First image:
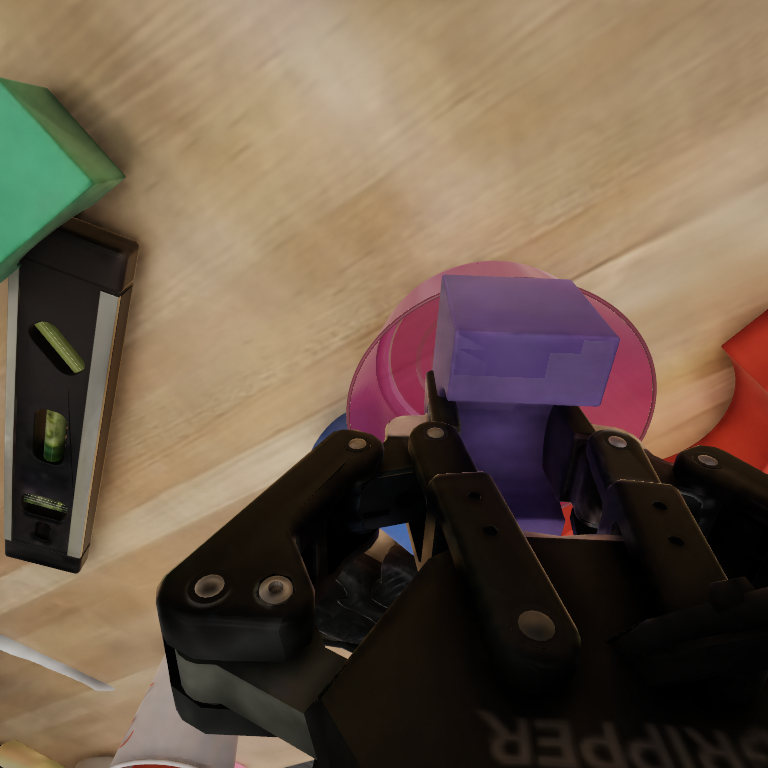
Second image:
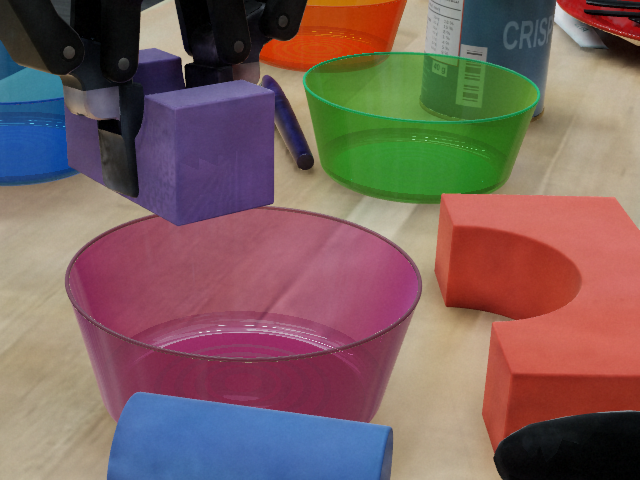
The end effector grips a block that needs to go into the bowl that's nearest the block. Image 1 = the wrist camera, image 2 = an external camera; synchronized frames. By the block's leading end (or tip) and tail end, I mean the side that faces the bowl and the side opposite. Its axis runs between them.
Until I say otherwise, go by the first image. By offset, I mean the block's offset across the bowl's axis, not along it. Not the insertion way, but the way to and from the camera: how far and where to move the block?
33.2 mm farther from the camera
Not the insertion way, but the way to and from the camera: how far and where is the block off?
33.2 mm too close to the camera
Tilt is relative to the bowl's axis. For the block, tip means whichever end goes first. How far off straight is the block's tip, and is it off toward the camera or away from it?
2.6°, away from the camera
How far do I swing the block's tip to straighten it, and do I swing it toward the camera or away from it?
2.6°, toward the camera
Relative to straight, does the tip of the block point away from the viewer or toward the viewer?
away
